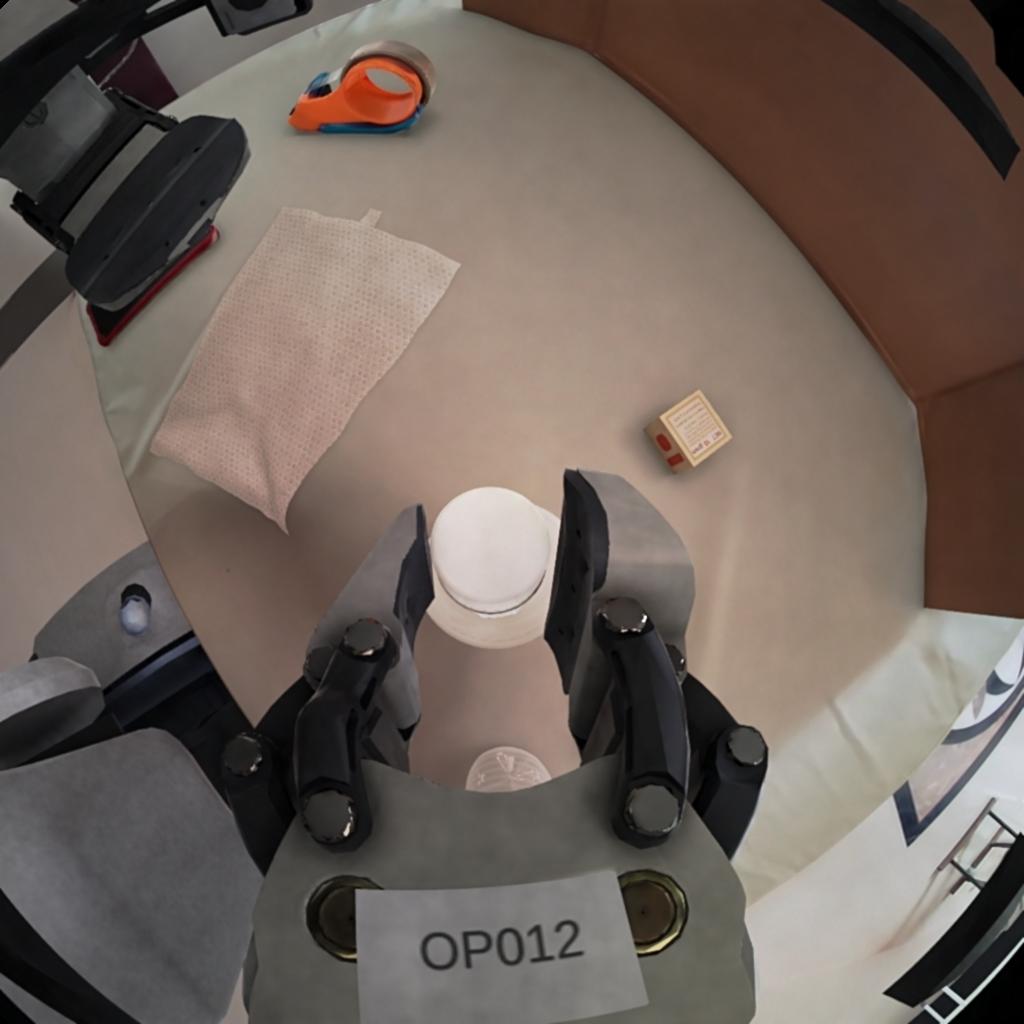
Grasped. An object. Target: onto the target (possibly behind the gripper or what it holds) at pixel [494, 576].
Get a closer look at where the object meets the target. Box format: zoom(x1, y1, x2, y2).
zoom(400, 450, 610, 660)
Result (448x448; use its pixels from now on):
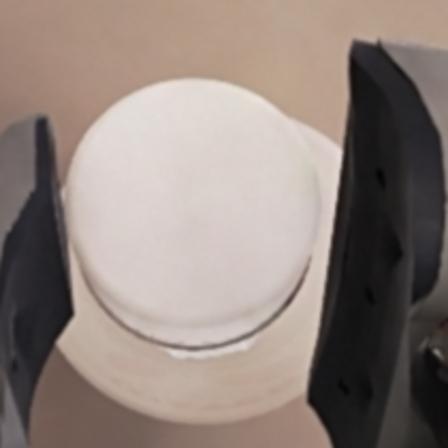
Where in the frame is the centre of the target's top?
(201, 269)
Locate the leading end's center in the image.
(194, 233)
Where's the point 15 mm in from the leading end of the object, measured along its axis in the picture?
(191, 207)
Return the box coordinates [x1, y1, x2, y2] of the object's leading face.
[76, 121, 312, 351]
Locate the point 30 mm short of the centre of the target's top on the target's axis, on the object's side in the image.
(203, 284)
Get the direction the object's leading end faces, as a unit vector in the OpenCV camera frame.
[-0.02, 0.30, 0.95]
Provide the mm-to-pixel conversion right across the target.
7.1
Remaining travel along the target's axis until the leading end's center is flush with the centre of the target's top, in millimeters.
Unclear when looking along the axis: about 2 to 18 mm. A side view would settle it.
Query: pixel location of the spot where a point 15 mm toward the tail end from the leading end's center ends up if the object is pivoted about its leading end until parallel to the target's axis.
(194, 236)
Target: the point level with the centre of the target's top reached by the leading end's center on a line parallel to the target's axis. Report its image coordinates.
(194, 232)
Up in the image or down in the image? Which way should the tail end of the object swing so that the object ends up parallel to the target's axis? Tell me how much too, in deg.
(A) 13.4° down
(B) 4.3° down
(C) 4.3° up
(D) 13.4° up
A
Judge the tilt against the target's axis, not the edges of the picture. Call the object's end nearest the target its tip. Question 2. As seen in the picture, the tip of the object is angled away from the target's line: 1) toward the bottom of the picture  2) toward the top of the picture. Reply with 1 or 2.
1
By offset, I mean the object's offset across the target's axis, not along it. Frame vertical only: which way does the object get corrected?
Toward the bottom
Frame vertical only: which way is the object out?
Toward the top
